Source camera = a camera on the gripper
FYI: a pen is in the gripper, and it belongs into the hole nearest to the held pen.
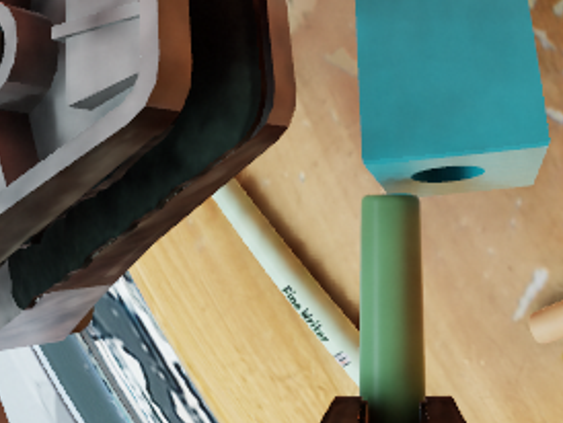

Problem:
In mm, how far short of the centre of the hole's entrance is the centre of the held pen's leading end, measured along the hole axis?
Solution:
2.1 mm
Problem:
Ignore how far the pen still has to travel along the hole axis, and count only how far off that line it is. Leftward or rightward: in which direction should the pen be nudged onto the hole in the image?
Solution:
Rightward
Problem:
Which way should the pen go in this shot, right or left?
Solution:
It should go right.
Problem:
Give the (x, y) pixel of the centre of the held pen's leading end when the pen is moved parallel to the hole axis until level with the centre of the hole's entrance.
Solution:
[389, 181]
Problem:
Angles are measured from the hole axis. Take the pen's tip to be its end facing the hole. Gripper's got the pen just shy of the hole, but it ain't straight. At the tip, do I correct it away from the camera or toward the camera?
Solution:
Away
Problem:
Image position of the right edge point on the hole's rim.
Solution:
[484, 171]
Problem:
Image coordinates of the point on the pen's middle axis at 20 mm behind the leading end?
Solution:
[391, 319]
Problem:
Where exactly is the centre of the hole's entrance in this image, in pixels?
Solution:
[447, 174]
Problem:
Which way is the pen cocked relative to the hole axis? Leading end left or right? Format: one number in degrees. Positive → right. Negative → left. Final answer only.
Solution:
4
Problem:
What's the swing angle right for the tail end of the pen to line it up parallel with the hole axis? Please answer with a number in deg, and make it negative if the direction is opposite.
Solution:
4
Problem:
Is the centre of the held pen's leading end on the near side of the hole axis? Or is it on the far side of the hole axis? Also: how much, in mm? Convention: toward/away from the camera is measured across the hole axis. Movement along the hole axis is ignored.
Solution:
1.8 mm to the far side
